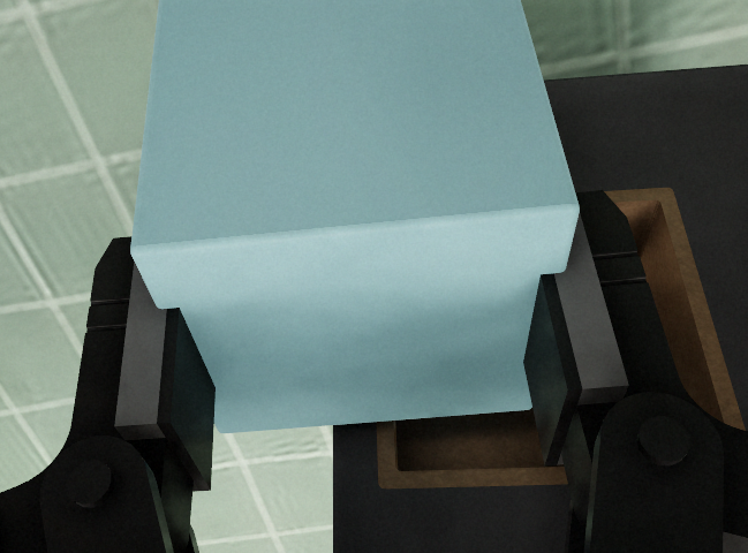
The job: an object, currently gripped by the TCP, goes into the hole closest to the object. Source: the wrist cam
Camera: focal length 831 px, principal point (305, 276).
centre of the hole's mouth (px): (538, 324)
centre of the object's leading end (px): (362, 292)
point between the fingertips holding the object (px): (354, 239)
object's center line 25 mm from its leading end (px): (352, 203)
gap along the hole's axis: 5 mm
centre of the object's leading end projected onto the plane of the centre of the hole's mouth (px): (364, 308)
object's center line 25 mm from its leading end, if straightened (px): (352, 205)
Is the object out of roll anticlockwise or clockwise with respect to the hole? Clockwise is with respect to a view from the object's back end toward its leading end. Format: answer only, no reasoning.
anticlockwise
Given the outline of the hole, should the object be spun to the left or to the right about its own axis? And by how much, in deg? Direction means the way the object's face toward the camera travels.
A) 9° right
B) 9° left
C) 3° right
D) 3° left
D
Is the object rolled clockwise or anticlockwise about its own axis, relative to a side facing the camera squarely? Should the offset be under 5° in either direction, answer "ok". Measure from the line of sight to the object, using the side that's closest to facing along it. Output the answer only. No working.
ok
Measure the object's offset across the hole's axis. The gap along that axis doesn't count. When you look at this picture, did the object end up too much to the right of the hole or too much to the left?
left
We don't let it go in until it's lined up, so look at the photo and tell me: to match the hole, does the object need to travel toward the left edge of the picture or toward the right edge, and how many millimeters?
Toward the right edge, 31 mm
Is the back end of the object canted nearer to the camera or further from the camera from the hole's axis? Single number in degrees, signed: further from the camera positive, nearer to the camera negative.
1
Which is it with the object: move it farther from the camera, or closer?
Move it closer to the camera, 2 mm.
